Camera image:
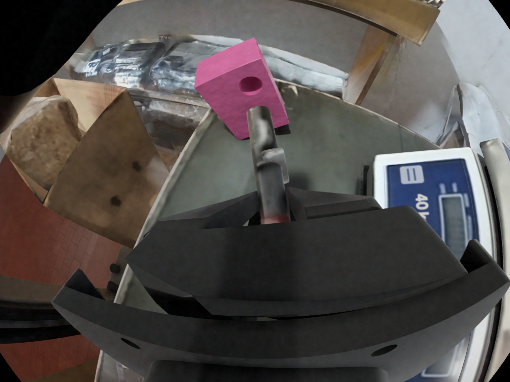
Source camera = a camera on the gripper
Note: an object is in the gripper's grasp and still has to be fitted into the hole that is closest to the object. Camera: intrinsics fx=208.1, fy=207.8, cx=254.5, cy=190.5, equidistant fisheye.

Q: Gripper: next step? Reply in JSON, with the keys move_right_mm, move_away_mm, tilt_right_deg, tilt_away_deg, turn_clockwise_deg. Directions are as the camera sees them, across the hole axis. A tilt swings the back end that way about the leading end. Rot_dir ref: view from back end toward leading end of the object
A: {"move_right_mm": -2.1, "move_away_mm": -0.3, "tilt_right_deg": 0, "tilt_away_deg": -10, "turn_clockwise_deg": 0}
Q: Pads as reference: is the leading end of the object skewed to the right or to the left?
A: left
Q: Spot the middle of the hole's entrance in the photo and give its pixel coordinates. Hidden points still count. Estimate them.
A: [250, 86]
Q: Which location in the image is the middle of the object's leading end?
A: [258, 112]
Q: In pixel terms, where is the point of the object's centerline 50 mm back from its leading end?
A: [270, 183]
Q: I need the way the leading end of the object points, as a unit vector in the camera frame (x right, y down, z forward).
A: [-0.13, -0.96, 0.24]
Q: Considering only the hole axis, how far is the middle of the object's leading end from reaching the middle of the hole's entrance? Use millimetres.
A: 29.8 mm
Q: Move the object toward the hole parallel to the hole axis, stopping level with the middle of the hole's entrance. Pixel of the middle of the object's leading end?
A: [253, 86]
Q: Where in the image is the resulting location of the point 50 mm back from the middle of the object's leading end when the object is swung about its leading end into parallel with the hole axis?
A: [270, 178]
